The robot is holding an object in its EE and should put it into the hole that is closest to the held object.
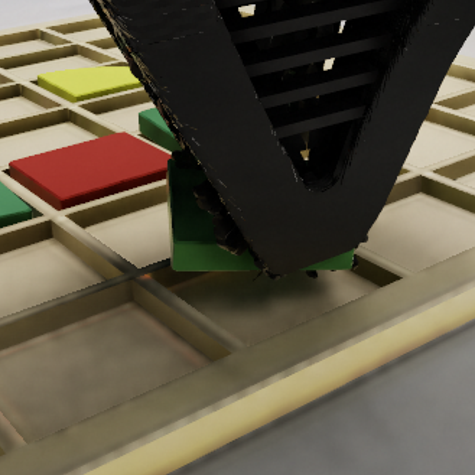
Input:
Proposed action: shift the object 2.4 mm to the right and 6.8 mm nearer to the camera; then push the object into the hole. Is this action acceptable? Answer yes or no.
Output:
No. Tilt the object's top 8 deg to the left and 6 deg further from the camera, pivoting on its lower end. Twist it 28 deg anticlockwise, as seen from its top. Then make that move, and slide it straight in.

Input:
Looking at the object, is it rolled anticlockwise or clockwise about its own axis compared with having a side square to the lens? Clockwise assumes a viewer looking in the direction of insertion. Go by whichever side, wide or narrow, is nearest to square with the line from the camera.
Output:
Anticlockwise
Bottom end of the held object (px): (253, 224)
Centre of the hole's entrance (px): (273, 276)
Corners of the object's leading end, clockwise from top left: (166, 183), (321, 185), (352, 270), (171, 272)
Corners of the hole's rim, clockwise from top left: (145, 274), (292, 220), (404, 278), (247, 348)
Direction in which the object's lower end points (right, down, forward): [-0.11, 0.91, 0.39]
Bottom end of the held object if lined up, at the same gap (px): (270, 242)
